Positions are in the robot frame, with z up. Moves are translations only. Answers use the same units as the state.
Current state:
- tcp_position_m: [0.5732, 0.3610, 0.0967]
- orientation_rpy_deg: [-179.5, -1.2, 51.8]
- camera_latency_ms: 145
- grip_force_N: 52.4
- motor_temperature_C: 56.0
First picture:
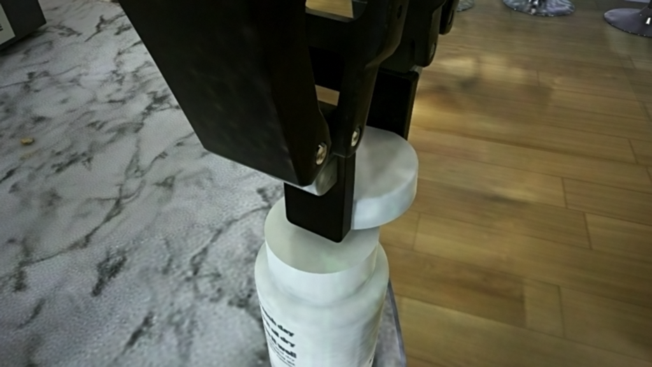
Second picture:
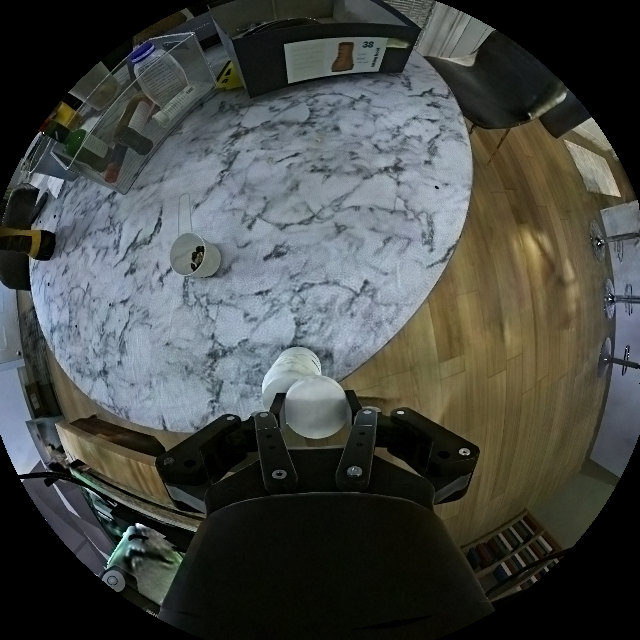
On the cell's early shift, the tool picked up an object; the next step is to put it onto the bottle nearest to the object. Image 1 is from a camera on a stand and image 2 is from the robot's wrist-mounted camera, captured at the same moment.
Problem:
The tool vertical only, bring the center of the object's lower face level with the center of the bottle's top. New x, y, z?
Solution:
[0.5732, 0.3610, 0.0941]
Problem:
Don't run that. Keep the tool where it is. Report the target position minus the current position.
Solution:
[0.0000, 0.0000, 0.0000]
